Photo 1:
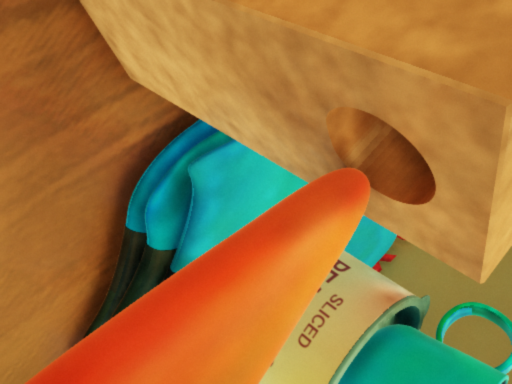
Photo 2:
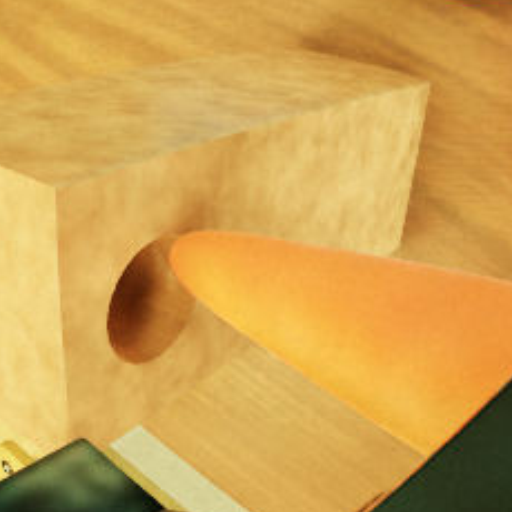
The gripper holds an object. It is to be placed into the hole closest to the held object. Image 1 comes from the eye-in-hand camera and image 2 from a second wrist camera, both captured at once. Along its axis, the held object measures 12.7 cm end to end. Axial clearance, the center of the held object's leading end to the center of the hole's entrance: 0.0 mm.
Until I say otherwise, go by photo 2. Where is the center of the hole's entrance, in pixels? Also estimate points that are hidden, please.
(156, 301)
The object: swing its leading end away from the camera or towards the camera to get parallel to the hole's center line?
away
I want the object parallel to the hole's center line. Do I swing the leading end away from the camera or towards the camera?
away
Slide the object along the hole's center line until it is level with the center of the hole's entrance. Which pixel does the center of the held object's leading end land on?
(174, 249)
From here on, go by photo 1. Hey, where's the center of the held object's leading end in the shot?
(362, 174)
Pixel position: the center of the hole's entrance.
(376, 157)
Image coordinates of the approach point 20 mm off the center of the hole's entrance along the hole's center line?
(285, 259)
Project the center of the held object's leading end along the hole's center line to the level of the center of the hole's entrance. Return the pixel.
(362, 174)
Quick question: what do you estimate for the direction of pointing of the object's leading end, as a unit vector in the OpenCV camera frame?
[0.71, -0.67, 0.24]
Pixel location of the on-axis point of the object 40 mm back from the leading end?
(174, 364)
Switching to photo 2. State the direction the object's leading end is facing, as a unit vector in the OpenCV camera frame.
[-0.88, -0.36, 0.31]
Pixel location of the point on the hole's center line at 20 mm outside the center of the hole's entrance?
(275, 357)
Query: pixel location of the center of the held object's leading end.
(175, 249)
